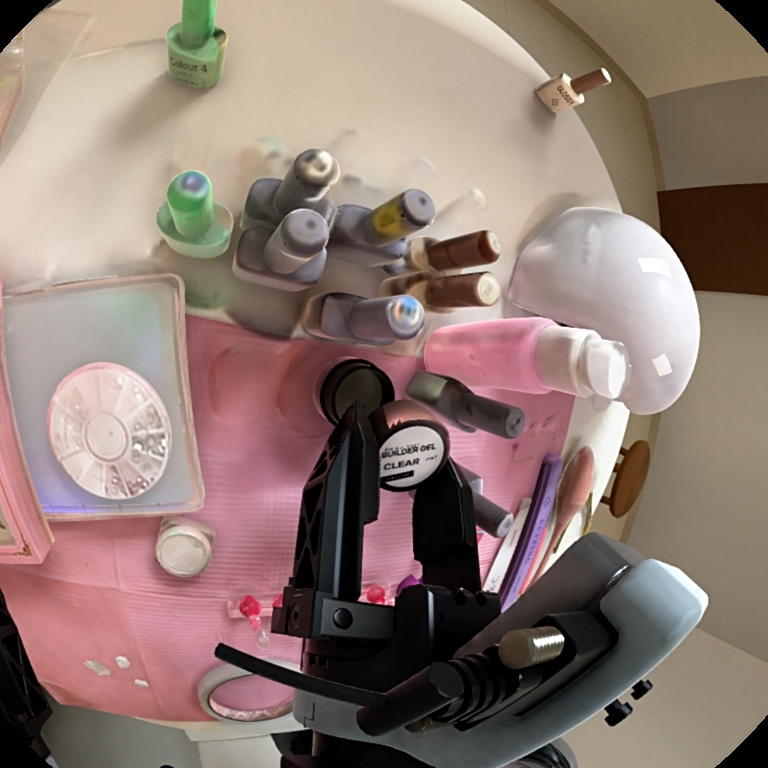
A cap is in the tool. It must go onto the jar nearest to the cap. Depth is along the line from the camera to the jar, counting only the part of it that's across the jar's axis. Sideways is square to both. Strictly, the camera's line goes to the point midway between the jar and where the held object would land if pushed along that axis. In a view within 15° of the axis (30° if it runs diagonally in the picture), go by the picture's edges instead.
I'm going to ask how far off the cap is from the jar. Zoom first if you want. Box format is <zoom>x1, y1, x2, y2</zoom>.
<zoom>290, 350, 470, 530</zoom>
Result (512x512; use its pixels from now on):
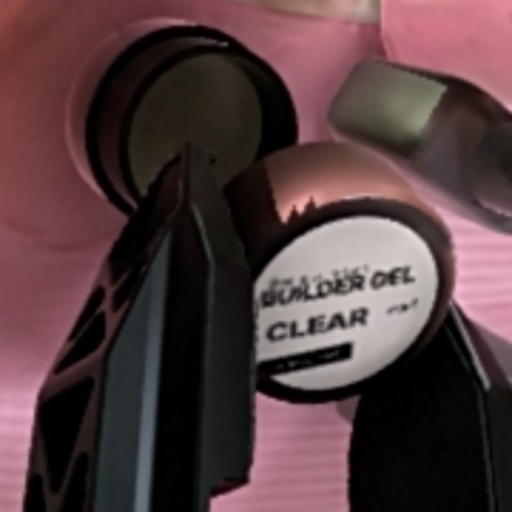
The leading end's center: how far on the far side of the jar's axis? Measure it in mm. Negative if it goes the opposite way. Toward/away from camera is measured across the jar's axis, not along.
+11.0
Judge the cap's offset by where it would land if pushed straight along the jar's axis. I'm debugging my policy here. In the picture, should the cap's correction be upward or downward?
Upward
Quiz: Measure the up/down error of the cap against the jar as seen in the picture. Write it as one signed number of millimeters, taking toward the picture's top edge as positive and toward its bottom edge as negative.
-7.5 mm
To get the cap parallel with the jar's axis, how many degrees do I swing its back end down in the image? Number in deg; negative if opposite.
-16
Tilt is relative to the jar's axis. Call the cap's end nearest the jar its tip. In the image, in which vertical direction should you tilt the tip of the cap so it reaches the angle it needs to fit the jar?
Down
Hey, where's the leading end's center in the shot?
[306, 250]
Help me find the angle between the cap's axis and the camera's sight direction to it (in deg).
38°
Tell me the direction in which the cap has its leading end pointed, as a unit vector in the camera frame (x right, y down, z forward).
[-0.30, -0.40, 0.87]
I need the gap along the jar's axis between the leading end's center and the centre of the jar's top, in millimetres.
22.8 mm
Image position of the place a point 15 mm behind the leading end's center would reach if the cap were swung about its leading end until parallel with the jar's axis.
[358, 282]
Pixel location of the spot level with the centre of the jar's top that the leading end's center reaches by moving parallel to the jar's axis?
[241, 210]
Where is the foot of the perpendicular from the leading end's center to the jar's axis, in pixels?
[276, 175]
